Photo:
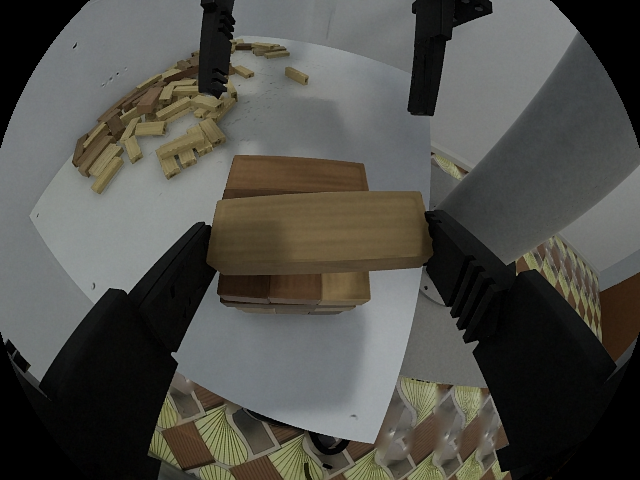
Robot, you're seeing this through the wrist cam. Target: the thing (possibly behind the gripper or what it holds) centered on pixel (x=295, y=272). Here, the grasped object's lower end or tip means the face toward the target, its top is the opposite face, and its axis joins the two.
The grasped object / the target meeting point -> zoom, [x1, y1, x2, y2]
[160, 90, 510, 440]
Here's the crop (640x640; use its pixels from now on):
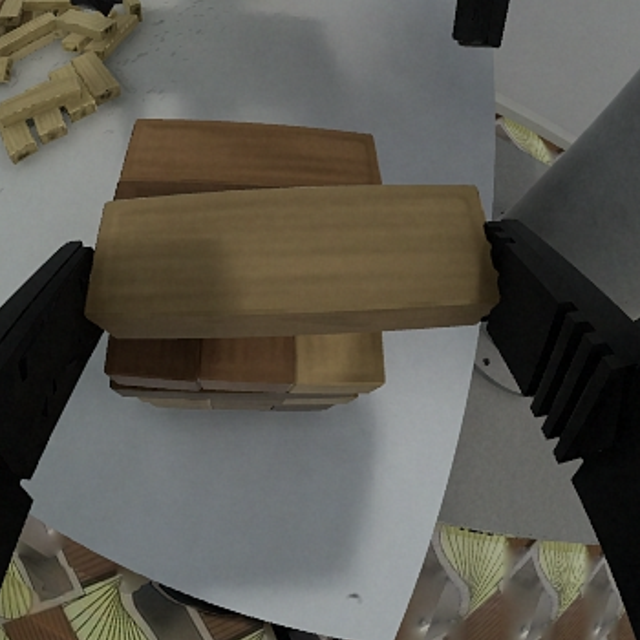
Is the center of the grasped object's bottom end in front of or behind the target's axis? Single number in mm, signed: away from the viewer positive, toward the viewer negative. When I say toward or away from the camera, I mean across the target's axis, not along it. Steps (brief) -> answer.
Lower end at (293, 277), target at (248, 333)
Gap along the axis ≈ 24.8 mm
Pushed straight on, it lands at (277, 323)
Its miss has a component of 17.3 px away from the viewer
Scale that way ≈ 4.05 px/mm
Offset = 17.3 / 4.05 = 4.3 mm
Answer: 4.3
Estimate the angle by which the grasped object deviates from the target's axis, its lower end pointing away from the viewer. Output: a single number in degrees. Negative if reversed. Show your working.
If it were straight, the grasped object would be seen about 27° from end-on
It's seen about 24° from end-on
Its top leans 27 - 24 = 3° toward the viewer, so its lower end points away from the viewer
Answer: 3
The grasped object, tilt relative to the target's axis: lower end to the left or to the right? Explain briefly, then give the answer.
Lower end at (293, 277)
10 mm back along its center line: (291, 252)
If it were straight, that would be at (302, 251)
The difference has a component of 10.6 px to the left
At about 6.26 px/mm, that's 10.6 / 6.26 = 1.7 mm
Its top leans asin(1.7 / 10) = 10° that way, so its lower end points to the right
Answer: Right
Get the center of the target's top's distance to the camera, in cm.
9.7 cm
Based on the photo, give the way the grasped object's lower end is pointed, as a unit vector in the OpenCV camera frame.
[0.04, 0.41, 0.91]
